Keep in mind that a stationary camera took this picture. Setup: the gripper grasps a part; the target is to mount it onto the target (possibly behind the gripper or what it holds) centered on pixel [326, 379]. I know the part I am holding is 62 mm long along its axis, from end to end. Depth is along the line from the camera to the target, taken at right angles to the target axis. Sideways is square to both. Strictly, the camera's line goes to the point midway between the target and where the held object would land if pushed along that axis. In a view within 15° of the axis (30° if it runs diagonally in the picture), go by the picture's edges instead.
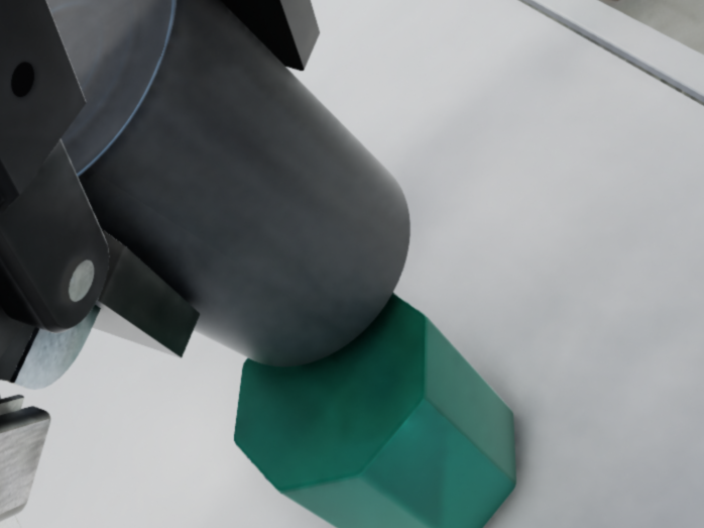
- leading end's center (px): (309, 257)
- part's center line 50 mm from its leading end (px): (112, 113)
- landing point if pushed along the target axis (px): (321, 268)
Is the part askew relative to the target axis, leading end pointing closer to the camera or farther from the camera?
farther
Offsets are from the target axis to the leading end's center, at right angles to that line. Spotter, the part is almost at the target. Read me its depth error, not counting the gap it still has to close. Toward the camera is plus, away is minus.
-20.0 mm
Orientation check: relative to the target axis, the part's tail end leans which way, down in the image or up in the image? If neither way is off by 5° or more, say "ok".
down
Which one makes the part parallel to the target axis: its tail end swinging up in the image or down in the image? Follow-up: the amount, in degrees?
up, 6.4°
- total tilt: 8.7°
